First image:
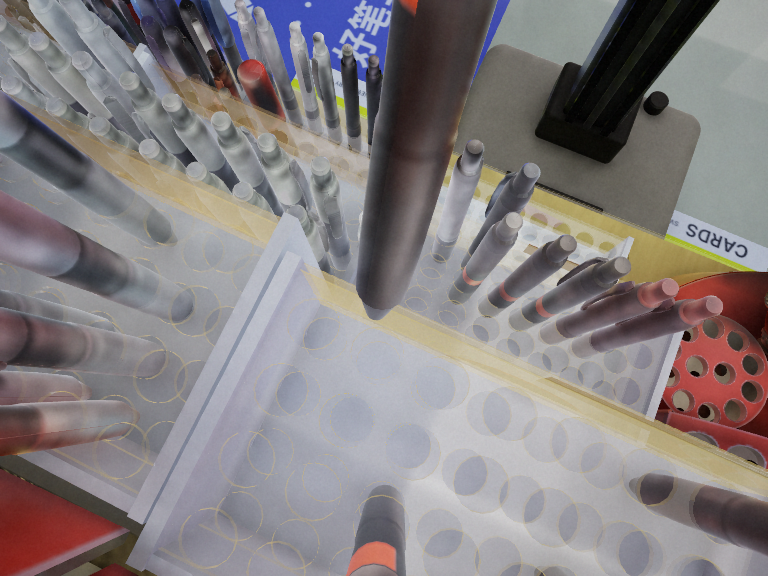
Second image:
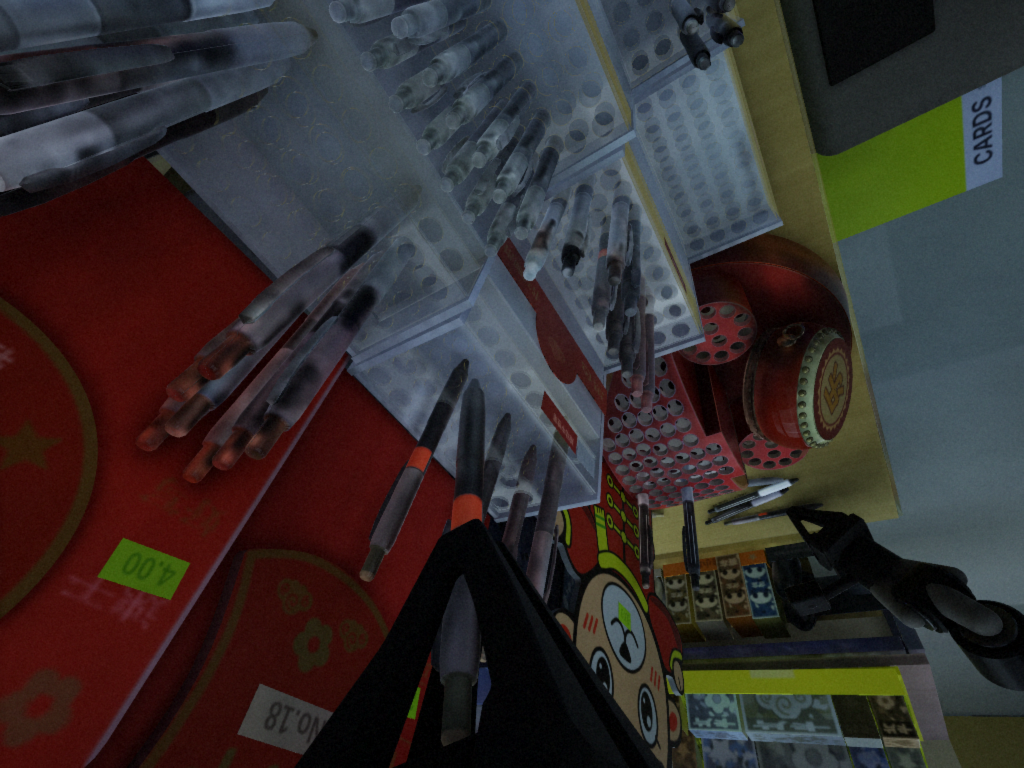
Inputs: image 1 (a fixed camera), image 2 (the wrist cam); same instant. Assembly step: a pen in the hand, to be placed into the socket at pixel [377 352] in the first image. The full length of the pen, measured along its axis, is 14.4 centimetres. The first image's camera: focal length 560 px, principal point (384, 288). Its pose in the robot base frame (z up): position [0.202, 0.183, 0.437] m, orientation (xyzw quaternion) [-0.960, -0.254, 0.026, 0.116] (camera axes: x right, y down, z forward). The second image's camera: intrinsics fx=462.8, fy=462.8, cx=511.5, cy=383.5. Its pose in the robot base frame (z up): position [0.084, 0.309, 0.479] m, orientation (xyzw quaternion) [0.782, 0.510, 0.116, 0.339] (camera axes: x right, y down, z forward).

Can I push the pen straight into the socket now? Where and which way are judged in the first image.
Not yet. Swing the pen's tail end 5 degrees left and 13 degrees down in the image, pivoting on its leading end. Move the pen 6.5 mm down in the image. Then push it straight in.
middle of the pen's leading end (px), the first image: (375, 313)
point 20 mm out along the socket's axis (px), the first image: (377, 340)
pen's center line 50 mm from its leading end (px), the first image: (407, 166)
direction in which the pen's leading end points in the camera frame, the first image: [-0.10, 0.45, 0.89]
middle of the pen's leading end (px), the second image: (474, 380)
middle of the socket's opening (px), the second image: (475, 368)
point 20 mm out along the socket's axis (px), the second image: (466, 395)
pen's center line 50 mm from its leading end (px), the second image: (470, 451)
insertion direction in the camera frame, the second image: [0.17, -0.65, 0.74]
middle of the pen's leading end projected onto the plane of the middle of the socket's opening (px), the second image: (481, 360)
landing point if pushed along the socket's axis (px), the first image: (375, 326)
